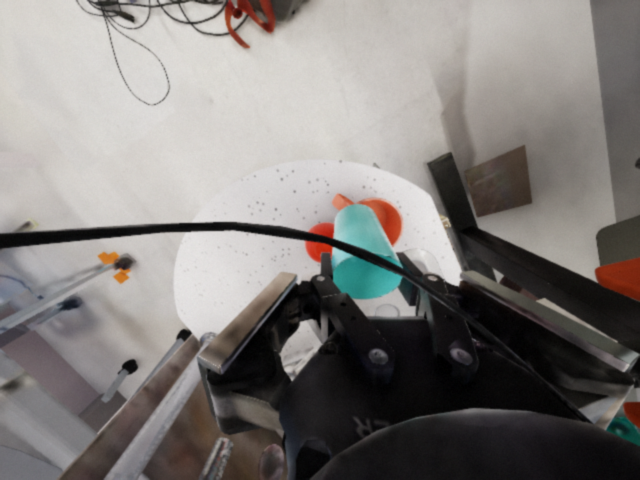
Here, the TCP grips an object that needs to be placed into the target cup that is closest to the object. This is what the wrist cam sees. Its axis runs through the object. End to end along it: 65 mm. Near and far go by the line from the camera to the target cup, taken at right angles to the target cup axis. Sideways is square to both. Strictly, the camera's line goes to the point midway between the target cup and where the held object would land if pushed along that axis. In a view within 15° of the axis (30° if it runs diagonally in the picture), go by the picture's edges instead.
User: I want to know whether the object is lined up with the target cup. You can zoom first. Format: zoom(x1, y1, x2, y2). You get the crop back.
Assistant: zoom(250, 130, 410, 290)
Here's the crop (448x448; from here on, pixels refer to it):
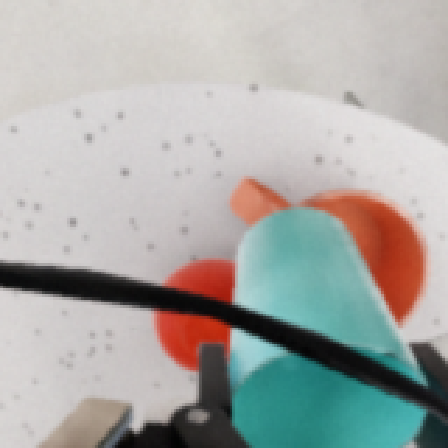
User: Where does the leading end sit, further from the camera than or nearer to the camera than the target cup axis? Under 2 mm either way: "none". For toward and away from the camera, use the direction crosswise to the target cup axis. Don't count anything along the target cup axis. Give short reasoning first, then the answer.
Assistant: Leading end at [295, 255], target cup at [343, 274]
Gap along the axis ≈ 15.7 mm
Pushed straight in, it lands at [293, 244]
Its miss has a component of 43.8 px nearer to the camera
Scale that way ≈ 2.79 px/mm
Offset = 43.8 / 2.79 = 15.7 mm
=> nearer
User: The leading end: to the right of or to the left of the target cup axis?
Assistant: left
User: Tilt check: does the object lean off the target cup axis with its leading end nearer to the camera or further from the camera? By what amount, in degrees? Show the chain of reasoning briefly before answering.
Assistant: Leading end at [295, 255]
50 mm back along its center line: [316, 370]
If it were straight, that would be at [304, 306]
The difference has a component of 69.9 px further from the camera
At about 3.72 px/mm, that's 69.9 / 3.72 = 18.8 mm
Its rear end leans asin(18.8 / 50) = 22° that way, so its leading end points nearer to the camera
=> 22° nearer
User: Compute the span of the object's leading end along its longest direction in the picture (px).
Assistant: 118
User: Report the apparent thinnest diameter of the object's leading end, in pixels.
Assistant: 93
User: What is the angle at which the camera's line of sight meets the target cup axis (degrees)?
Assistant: 17
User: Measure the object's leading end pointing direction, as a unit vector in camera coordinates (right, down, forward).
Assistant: [0.02, -0.65, 0.76]
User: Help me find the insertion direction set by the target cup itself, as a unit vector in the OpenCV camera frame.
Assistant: [0.11, -0.33, 0.94]
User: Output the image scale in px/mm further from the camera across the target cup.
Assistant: 2.8
